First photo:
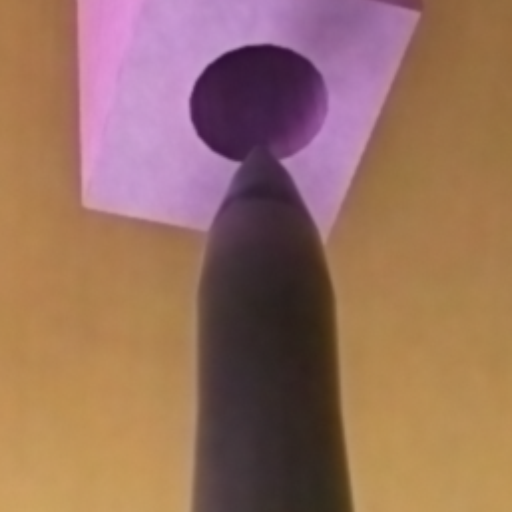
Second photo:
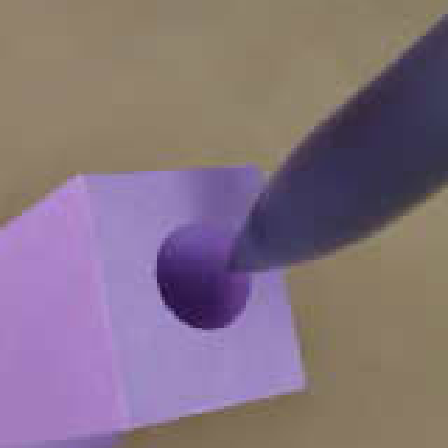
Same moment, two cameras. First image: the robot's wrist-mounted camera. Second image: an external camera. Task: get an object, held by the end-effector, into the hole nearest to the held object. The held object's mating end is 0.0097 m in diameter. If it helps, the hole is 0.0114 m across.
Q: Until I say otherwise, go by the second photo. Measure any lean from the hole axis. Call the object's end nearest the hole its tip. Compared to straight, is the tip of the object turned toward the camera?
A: No
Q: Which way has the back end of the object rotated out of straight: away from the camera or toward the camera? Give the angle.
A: Toward the camera, 5.0°
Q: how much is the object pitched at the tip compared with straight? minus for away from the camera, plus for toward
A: -5.0°
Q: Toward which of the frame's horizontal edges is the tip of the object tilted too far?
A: Toward the bottom edge
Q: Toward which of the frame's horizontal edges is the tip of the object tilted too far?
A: Toward the bottom edge
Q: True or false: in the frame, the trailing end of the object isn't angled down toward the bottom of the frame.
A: True
